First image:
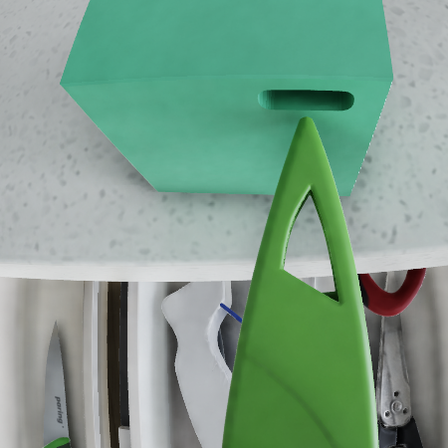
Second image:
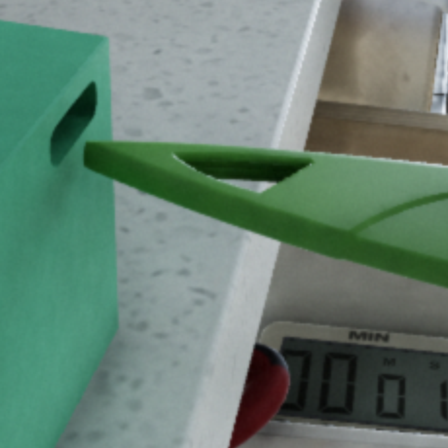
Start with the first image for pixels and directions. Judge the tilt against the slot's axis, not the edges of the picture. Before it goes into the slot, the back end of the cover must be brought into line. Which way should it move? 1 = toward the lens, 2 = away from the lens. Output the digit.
1
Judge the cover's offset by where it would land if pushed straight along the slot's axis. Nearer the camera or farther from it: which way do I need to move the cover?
Nearer the camera.
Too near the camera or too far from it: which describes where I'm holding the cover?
Too far from it.
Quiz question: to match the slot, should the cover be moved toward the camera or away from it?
Toward it
